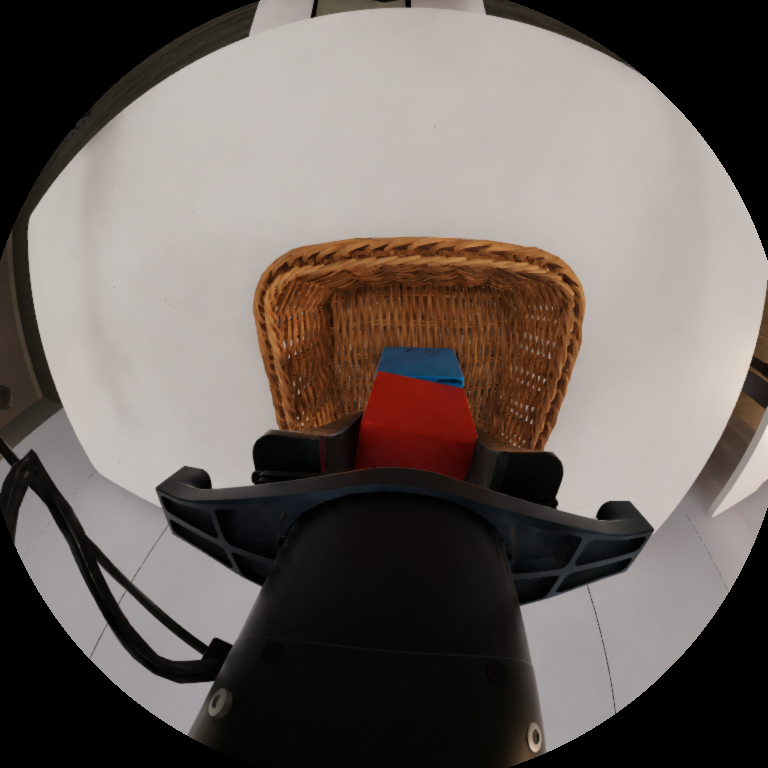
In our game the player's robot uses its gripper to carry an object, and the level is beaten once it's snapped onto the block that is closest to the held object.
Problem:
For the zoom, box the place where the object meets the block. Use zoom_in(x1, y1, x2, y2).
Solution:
zoom_in(310, 300, 510, 500)
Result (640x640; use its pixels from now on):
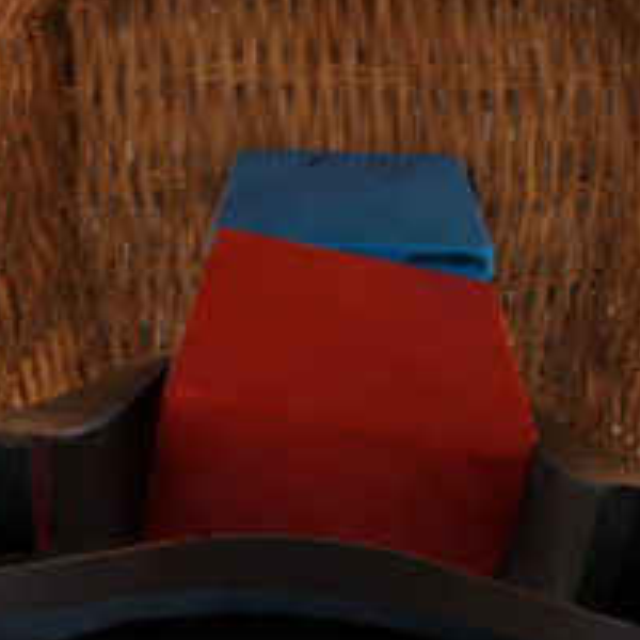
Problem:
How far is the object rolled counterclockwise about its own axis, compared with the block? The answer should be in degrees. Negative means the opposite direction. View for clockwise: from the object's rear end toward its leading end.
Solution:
-11
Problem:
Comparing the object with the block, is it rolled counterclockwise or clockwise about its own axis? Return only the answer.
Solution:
clockwise
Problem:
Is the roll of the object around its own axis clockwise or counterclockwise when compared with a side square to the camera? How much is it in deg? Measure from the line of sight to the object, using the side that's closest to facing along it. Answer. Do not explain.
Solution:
10 deg clockwise
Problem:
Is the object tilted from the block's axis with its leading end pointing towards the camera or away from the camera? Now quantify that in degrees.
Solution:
0 deg
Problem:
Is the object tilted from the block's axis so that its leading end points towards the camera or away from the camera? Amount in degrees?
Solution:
0 deg
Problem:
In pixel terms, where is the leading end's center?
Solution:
(326, 371)
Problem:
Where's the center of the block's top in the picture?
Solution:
(345, 368)
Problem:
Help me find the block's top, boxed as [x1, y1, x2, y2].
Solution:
[204, 239, 496, 476]
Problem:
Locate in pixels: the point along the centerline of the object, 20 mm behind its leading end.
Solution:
(323, 438)
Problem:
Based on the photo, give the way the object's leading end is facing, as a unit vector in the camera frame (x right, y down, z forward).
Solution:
[0.11, -0.45, 0.89]
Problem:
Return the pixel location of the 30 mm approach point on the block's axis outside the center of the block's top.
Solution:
(344, 471)
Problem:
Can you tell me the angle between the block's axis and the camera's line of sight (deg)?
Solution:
33
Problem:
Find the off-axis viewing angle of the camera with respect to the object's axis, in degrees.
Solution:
33
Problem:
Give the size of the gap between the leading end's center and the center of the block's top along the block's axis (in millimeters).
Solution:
1.5
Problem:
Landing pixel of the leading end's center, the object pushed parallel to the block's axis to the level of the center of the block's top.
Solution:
(327, 367)
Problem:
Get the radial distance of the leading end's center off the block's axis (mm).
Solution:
3.4
